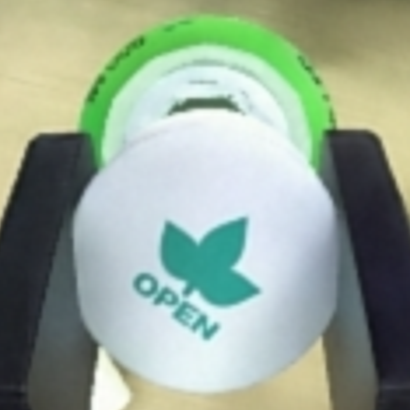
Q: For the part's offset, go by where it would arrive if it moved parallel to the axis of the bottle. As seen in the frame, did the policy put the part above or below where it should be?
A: Below
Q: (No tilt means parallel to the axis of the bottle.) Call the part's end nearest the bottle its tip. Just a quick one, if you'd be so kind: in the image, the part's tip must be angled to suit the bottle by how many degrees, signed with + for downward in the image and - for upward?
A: +4°
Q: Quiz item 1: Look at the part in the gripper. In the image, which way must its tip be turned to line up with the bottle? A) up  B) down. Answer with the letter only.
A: B
